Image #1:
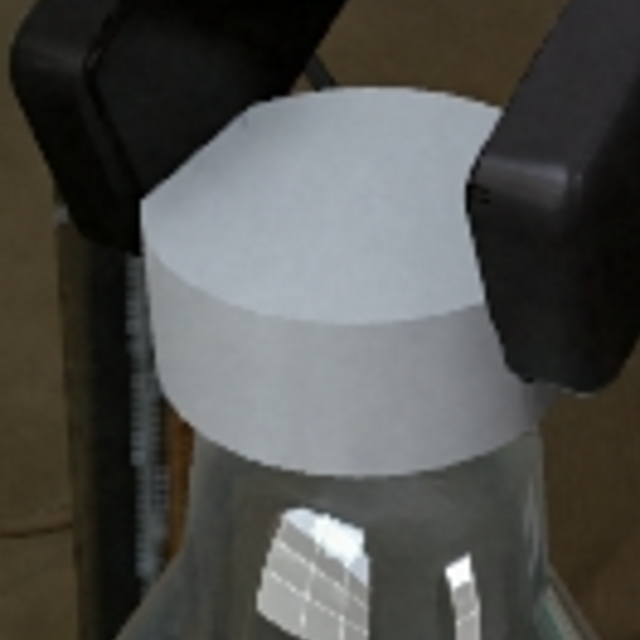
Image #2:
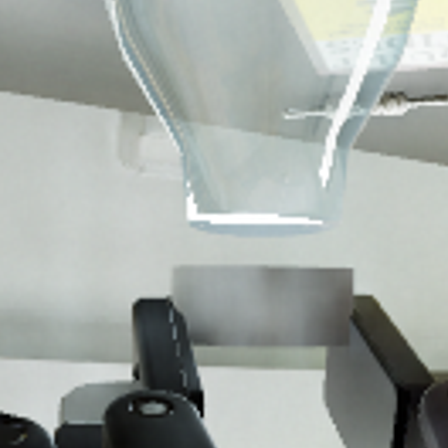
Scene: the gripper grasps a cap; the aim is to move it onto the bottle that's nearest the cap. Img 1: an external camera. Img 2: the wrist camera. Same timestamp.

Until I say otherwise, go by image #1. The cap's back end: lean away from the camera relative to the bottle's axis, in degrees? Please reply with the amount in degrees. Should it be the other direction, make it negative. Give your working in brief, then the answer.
If it were straight, the cap would be seen about 61° from end-on
It's seen about 55° from end-on
Its back end leans 61 - 55 = 6° toward the camera, so its leading end points away from the camera
Answer: -6
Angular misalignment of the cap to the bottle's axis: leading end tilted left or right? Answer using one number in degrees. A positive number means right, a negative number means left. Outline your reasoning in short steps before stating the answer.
Leading end at [365, 345]
10 mm back along its center line: [362, 222]
If it were straight, that would be at [370, 214]
The difference has a component of 7.2 px left
At about 14.86 px/mm, that's 7.2 / 14.86 = 0.5 mm
Its back end leans asin(0.5 / 10) = 3° that way, so its leading end points right
Answer: 3
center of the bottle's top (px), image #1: [368, 431]
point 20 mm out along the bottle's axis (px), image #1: [378, 174]
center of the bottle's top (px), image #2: [265, 223]
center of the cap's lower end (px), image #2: [262, 267]
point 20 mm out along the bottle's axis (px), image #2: [264, 347]
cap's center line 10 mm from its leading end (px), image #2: [261, 329]
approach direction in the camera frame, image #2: [0.03, -0.98, 0.22]
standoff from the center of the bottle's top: 7.1 mm
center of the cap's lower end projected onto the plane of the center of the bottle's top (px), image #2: [262, 224]
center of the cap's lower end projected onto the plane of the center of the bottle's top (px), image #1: [362, 433]
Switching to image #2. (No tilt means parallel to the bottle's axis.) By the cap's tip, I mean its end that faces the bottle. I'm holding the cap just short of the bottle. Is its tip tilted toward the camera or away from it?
Toward the camera.
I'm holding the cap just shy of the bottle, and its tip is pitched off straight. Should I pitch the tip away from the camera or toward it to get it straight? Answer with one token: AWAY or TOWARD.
AWAY
